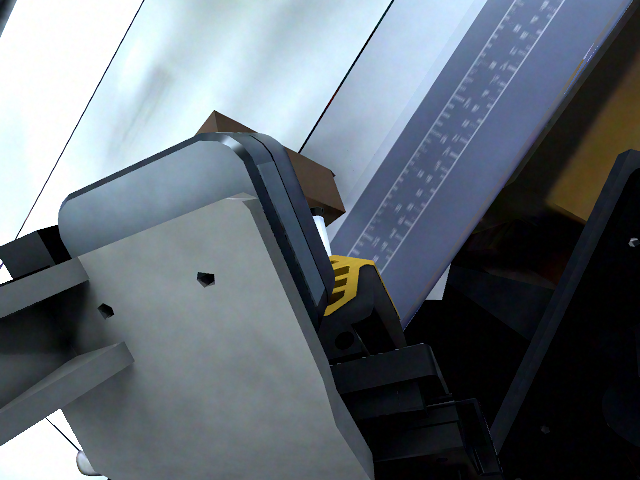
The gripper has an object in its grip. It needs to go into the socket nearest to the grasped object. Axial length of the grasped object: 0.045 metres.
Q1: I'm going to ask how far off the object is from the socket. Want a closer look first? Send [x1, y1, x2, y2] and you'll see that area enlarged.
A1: [280, 160, 380, 260]
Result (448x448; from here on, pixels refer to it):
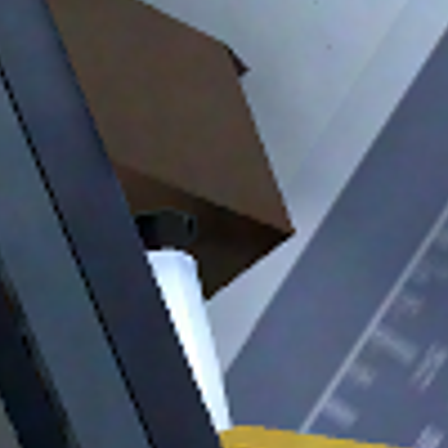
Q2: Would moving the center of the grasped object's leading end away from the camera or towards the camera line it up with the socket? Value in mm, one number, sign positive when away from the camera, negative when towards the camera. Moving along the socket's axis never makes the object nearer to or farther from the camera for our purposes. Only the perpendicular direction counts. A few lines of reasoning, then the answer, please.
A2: Leading end at [160, 268], socket at [149, 238]
Gap along the axis ≈ 7.4 mm
Pushed straight in, it lands at [144, 218]
Its miss has a component of 20.4 px towards the camera
Scale that way ≈ 4.6 px/mm
Offset = 20.4 / 4.6 = 4.4 mm
Answer: 4.4
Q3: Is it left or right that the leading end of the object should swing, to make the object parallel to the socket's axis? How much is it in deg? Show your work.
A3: Leading end at [160, 268]
10 mm back along its center line: [172, 341]
If it were straight, that would be at [182, 339]
The difference has a component of 9.6 px left
At about 8.74 px/mm, that's 9.6 / 8.74 = 1.1 mm
Its back end leans asin(1.1 / 10) = 6° that way, so its leading end points right
Answer: 6° left
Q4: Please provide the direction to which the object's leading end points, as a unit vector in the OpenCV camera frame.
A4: [-0.15, -0.86, 0.49]
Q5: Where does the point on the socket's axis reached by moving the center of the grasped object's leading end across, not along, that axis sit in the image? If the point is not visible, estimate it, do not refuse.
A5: [165, 288]
